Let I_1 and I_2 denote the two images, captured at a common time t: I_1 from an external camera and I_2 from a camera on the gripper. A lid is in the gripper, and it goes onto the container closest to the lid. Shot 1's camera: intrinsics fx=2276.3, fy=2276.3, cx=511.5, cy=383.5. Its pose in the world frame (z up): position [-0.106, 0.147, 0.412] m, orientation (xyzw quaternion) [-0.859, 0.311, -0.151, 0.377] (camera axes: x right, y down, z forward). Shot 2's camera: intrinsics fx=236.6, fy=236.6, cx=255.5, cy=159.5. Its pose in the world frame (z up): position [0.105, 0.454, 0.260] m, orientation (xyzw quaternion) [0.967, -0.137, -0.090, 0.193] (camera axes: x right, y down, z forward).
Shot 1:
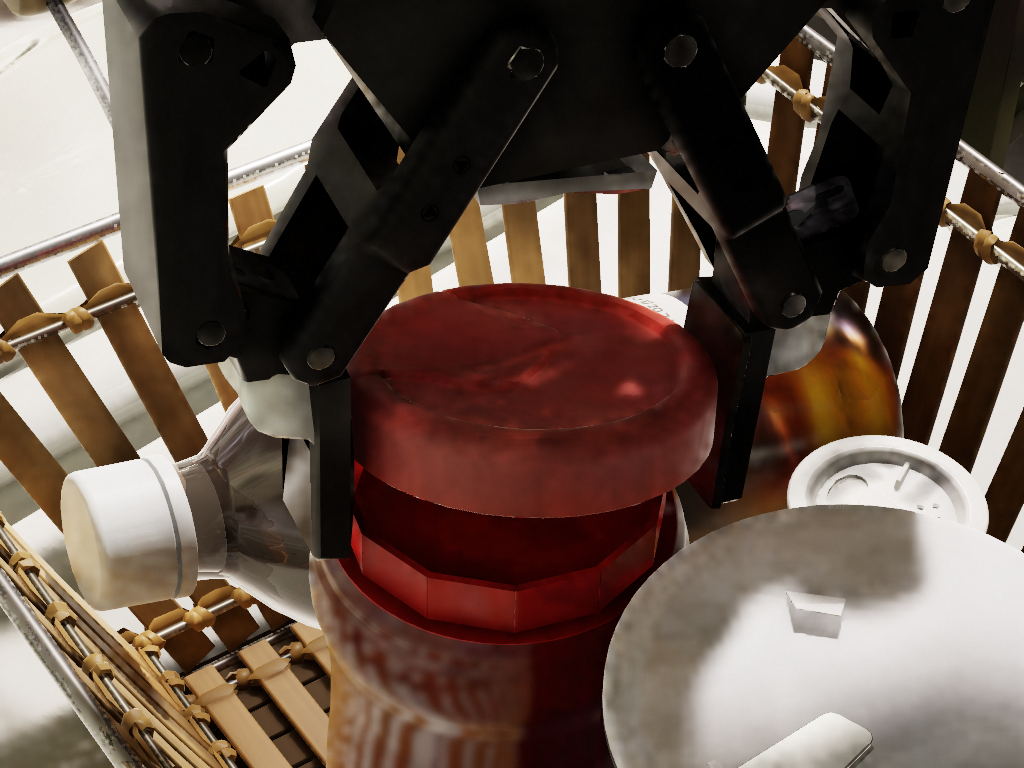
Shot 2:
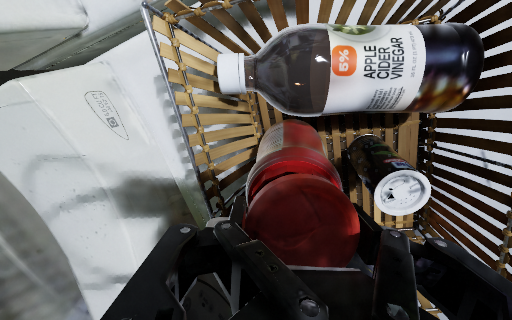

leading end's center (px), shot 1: [525, 425]
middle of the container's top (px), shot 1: [504, 469]
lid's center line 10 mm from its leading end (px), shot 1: [527, 373]
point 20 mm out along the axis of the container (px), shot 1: [506, 385]
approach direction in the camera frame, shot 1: [-0.03, 0.74, 0.67]
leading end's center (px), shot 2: [299, 225]
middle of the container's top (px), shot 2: [293, 211]
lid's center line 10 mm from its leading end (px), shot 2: [302, 233]
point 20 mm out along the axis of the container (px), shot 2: [294, 232]
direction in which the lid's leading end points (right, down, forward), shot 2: [0.01, -0.17, 0.99]
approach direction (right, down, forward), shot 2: [0.12, -0.40, 0.91]
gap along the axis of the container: 11 mm
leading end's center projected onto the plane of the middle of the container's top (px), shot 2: [298, 214]
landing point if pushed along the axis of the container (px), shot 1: [524, 470]
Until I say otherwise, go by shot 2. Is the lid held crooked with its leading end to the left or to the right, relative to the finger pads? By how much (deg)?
right, 1°
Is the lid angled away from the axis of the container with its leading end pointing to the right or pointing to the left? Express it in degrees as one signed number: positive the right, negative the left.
-8
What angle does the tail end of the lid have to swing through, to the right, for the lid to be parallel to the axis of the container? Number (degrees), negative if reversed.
-8
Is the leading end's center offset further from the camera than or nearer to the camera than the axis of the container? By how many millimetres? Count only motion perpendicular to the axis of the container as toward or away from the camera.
further, 2 mm
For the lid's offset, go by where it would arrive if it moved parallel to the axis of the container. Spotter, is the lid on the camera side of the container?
No
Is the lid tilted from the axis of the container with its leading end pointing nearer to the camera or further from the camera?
further
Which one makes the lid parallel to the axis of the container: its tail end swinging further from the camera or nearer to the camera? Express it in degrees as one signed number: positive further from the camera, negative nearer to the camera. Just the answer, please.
+13
